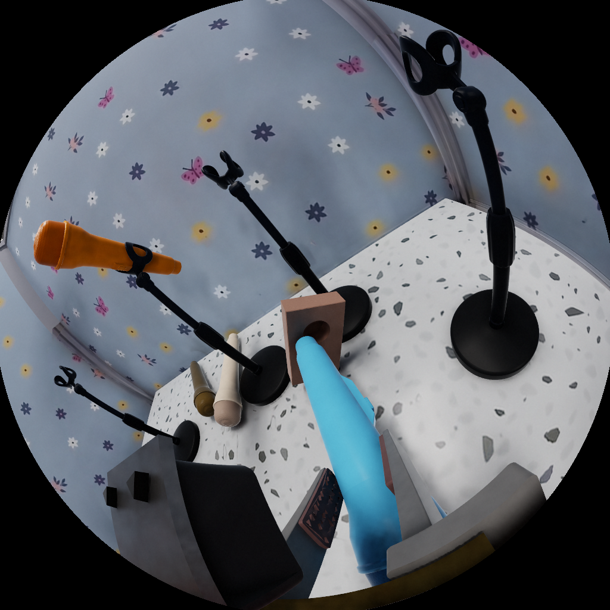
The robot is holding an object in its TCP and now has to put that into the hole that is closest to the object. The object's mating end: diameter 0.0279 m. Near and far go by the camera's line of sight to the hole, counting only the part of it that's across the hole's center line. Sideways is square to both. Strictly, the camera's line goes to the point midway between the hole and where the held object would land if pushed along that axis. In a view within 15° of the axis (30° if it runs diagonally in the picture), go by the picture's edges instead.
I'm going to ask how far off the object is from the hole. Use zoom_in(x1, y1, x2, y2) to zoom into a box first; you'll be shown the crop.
zoom_in(230, 300, 360, 430)
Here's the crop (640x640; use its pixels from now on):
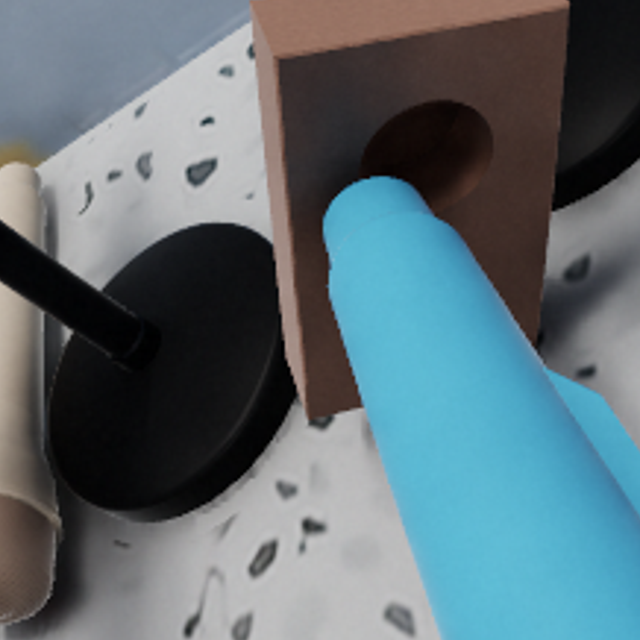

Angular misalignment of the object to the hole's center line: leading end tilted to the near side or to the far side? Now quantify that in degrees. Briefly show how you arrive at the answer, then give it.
If it were straight, the object would be seen about 43° from end-on
It's seen about 35° from end-on
Its rear end leans 43 - 35 = 8° to the near side, so its leading end points to the far side
So: 8° to the far side
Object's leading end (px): [373, 219]
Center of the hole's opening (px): [427, 160]
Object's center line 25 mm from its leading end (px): [403, 284]
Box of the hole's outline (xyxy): [359, 100, 493, 216]
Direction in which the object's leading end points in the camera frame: [-0.24, -0.35, 0.90]
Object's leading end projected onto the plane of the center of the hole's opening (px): [365, 202]
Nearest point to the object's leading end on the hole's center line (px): [436, 176]
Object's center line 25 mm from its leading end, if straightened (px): [410, 296]
